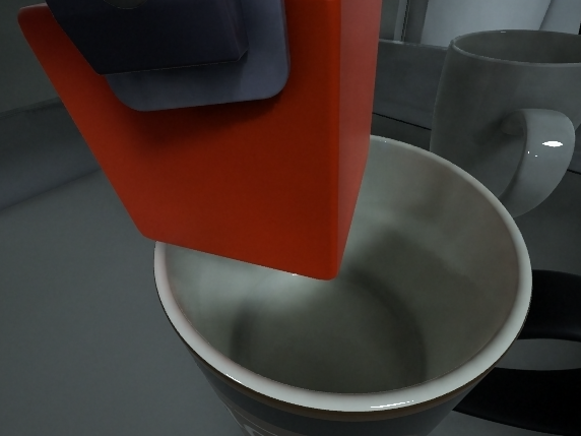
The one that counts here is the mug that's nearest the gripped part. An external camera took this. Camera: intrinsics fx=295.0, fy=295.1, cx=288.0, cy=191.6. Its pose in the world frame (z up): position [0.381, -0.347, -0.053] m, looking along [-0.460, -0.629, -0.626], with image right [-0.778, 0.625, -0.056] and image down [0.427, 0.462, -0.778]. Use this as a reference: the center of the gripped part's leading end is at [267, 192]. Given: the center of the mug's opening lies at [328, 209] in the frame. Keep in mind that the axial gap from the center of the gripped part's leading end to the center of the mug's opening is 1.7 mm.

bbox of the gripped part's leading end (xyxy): [140, 142, 368, 286]
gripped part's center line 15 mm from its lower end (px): [259, 146]
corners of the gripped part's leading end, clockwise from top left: [230, 142], [368, 155], [336, 286], [140, 238]
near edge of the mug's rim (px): [359, 393]
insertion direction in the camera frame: [0.06, 0.78, 0.63]
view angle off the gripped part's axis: 52°
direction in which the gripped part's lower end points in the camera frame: [0.10, 0.77, 0.63]
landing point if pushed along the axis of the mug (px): [268, 197]
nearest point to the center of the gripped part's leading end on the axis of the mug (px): [328, 204]
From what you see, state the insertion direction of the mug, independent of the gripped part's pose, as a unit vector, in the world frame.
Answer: [0.00, 0.00, -1.00]
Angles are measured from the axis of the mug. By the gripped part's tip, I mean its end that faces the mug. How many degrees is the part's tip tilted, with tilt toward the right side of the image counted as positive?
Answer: 2°
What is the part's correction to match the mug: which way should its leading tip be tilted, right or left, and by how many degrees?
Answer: Left, 2 degrees
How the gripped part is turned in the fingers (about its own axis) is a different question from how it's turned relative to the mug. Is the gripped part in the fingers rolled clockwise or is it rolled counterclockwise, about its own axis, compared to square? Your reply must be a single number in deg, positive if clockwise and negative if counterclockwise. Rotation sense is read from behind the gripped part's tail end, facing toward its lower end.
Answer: 14
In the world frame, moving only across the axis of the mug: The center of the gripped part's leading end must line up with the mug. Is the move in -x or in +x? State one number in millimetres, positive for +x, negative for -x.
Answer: -9.1
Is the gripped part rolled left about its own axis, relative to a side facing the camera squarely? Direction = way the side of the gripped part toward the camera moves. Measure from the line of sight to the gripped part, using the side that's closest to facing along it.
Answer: yes
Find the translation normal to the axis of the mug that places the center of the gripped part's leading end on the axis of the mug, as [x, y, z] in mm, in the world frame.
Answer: [-9.1, 15.2, 0.0]
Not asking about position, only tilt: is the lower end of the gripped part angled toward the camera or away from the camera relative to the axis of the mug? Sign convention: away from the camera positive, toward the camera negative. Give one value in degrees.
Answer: 0
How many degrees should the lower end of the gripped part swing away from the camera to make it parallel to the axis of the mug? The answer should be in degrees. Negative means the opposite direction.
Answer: 0
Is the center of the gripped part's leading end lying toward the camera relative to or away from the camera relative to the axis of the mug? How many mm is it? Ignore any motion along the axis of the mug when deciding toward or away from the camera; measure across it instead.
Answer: 6.3 mm away
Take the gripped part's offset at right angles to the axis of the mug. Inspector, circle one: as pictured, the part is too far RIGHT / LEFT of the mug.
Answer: Left
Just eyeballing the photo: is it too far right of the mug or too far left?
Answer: It's too far left.
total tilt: 2°
